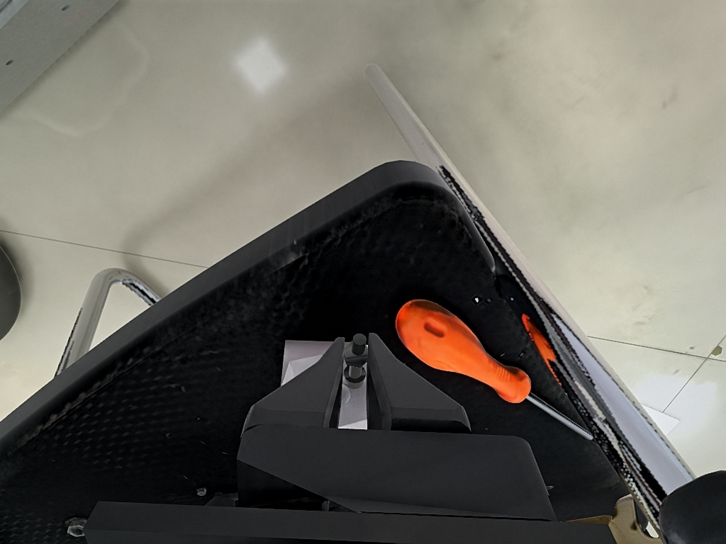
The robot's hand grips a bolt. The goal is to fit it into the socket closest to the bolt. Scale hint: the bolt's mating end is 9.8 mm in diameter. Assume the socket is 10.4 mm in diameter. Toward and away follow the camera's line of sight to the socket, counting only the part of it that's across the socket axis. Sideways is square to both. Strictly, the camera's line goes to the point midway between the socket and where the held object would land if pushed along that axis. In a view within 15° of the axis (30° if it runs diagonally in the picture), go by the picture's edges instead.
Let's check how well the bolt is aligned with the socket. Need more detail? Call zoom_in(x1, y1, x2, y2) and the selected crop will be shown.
zoom_in(310, 310, 410, 410)
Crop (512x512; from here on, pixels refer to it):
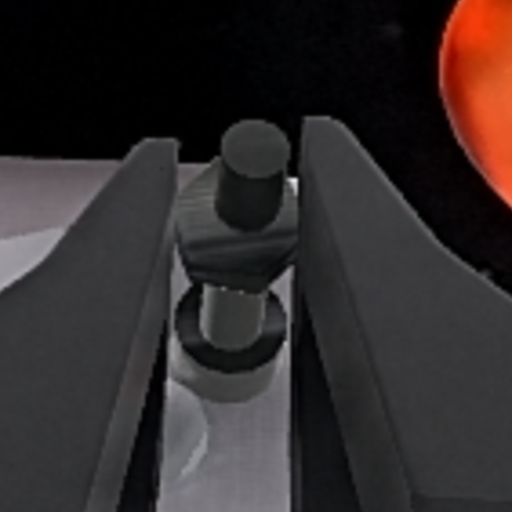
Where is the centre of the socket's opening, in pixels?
(152, 428)
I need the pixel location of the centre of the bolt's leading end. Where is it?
(226, 357)
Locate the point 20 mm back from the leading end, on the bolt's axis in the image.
(242, 235)
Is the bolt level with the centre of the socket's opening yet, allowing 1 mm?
no
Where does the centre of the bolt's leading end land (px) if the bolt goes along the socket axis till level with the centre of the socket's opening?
(193, 414)
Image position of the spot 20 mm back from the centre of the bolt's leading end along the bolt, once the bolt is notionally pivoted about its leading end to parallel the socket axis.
(287, 250)
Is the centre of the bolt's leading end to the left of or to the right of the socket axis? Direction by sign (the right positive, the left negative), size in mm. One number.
3
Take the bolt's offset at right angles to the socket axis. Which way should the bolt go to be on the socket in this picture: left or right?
left
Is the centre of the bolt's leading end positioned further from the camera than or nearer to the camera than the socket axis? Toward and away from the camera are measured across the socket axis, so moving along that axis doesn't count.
further
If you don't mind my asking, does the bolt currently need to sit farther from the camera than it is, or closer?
closer
